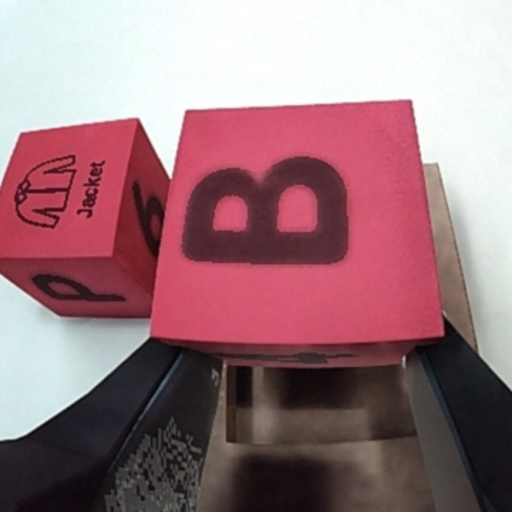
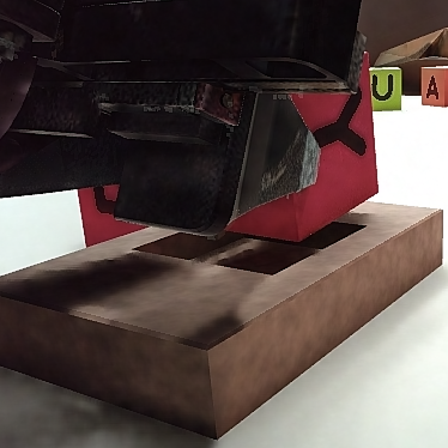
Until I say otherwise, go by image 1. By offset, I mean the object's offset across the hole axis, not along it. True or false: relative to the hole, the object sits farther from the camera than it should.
True
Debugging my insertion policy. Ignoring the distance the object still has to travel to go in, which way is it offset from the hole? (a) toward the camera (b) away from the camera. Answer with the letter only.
b
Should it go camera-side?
Yes.
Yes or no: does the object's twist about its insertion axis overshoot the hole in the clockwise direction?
Yes
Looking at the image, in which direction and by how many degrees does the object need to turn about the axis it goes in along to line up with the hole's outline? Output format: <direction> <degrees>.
counterclockwise 2
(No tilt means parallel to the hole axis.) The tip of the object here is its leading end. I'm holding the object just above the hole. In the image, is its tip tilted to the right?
Yes
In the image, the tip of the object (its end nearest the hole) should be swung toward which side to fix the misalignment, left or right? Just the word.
left
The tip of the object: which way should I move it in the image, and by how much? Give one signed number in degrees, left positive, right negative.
2°
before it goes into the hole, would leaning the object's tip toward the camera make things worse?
no
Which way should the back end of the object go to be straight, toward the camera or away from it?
Away from the camera, by 6°.
